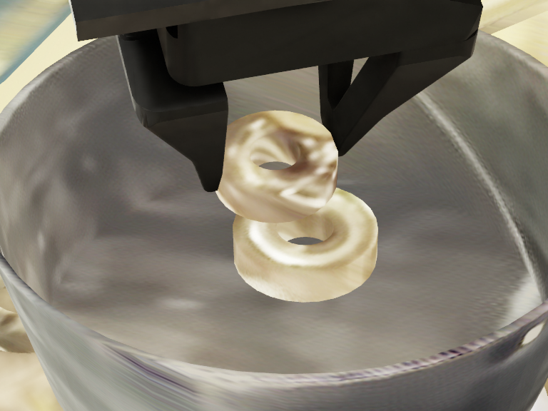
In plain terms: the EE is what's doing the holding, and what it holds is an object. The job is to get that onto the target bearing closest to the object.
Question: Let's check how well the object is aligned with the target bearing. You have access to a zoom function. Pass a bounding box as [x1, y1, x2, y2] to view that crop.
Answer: [130, 80, 430, 380]
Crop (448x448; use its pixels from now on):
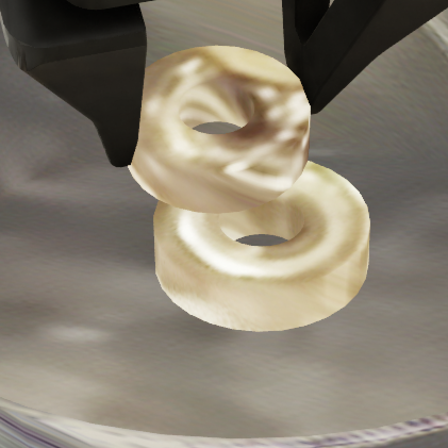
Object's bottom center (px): (216, 147)
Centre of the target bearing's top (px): (261, 219)
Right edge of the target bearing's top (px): (370, 218)
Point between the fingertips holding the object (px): (209, 112)
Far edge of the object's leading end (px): (217, 85)
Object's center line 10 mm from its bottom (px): (216, 107)
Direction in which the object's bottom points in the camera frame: [0.01, 0.71, 0.71]
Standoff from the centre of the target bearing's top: 12 mm
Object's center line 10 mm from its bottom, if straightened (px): (216, 103)
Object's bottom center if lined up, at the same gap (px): (261, 167)
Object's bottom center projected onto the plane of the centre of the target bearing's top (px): (217, 199)

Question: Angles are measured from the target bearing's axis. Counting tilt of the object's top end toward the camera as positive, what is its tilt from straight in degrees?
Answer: 7°

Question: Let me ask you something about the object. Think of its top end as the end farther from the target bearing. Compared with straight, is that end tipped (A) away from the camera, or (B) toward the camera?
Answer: B

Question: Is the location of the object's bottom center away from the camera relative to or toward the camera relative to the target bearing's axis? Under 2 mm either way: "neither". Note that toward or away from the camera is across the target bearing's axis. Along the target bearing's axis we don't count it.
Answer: Away

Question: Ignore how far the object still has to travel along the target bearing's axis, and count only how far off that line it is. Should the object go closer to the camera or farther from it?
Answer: Closer
